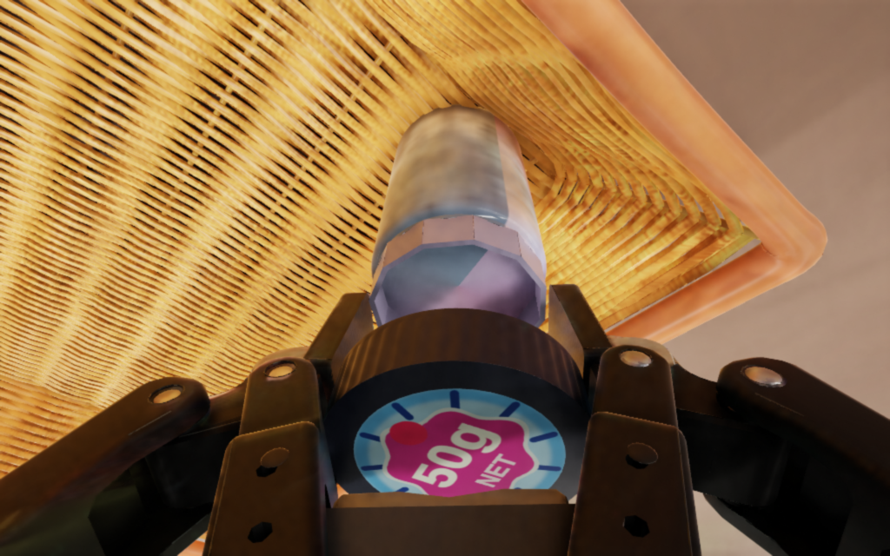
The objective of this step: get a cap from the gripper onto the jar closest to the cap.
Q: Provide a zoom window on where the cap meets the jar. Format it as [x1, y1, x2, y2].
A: [310, 150, 670, 510]
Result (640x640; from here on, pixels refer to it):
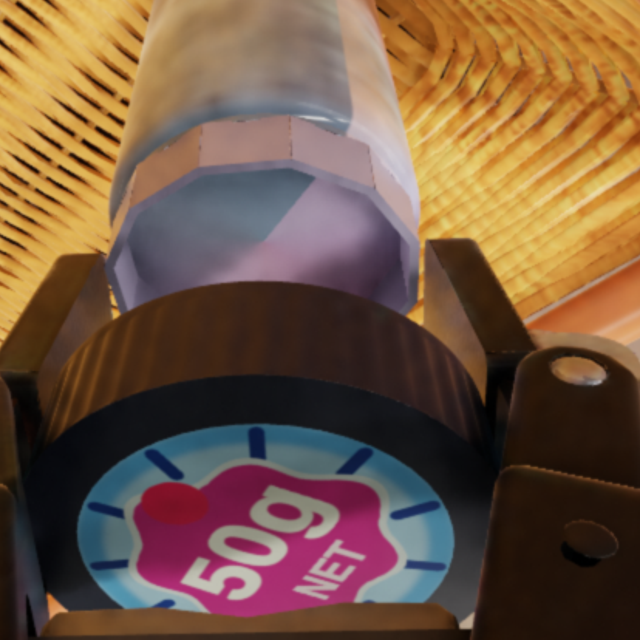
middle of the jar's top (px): (263, 285)
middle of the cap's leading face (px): (264, 449)
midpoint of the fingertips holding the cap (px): (273, 301)
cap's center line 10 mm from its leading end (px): (262, 522)
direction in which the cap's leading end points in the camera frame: [0.04, -0.56, 0.82]
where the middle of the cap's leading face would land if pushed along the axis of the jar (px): (264, 285)
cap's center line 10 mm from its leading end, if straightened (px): (263, 529)
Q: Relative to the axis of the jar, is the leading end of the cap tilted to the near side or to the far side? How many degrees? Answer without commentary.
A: 7.8 degrees to the far side
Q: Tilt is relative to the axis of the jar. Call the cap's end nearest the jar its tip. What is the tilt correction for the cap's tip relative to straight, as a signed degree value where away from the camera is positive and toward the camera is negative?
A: -7.8°
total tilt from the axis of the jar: 7.8 degrees
